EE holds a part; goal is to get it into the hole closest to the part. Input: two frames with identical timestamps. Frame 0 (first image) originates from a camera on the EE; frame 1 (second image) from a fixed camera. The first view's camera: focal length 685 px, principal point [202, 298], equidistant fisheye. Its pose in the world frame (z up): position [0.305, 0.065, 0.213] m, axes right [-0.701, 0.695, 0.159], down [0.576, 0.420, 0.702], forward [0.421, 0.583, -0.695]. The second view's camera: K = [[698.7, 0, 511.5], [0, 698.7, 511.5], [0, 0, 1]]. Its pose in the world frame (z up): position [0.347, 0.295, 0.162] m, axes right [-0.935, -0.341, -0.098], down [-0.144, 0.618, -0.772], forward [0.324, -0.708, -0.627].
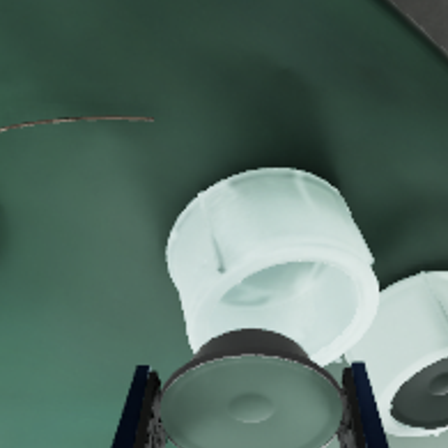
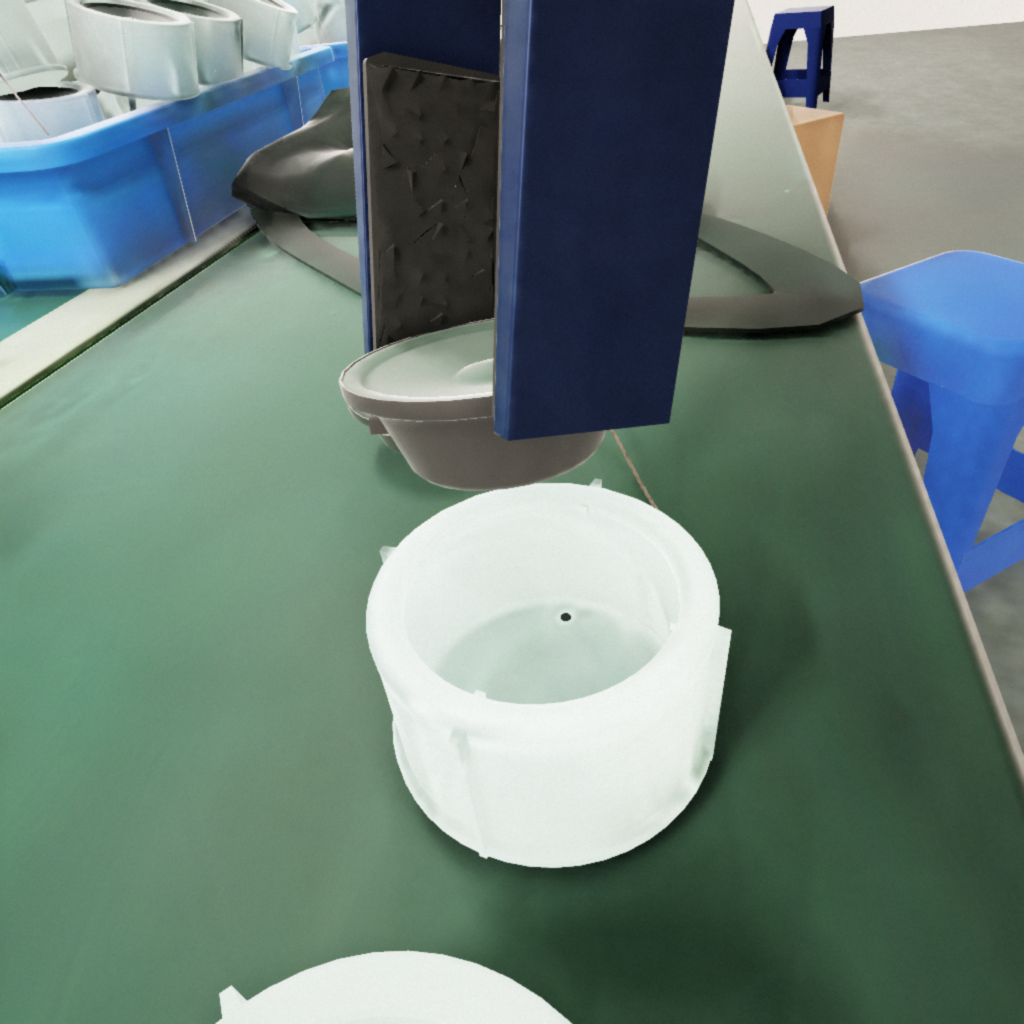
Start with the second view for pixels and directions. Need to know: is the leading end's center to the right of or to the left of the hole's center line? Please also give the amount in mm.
2.9 mm left
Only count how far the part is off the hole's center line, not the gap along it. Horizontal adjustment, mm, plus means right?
2.9 mm
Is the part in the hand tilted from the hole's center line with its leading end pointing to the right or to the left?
Right
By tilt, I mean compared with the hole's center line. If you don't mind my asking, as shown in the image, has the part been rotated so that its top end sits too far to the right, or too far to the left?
Its top end sits 2° too far to the left.
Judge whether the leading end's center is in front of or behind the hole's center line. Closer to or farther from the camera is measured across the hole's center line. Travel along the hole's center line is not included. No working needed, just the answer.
Behind
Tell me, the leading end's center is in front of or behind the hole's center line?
Behind
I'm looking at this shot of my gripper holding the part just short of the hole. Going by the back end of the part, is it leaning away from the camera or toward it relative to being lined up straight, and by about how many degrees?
Away from the camera, 12°
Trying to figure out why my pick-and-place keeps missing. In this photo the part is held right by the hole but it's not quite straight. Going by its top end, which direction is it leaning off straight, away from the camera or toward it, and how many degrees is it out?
Away from the camera, 12°
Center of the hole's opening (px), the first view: [286, 320]
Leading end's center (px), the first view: [251, 364]
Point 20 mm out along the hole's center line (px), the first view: [302, 369]
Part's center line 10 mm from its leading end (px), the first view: [251, 391]
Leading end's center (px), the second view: [507, 456]
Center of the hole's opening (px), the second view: [538, 585]
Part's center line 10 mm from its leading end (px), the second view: [499, 403]
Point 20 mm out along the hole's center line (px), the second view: [529, 498]
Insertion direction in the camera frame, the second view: [0.10, 0.77, 0.63]
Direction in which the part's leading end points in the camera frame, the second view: [0.14, 0.88, 0.45]
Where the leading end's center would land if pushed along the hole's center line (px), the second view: [517, 531]
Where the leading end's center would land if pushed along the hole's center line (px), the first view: [239, 320]
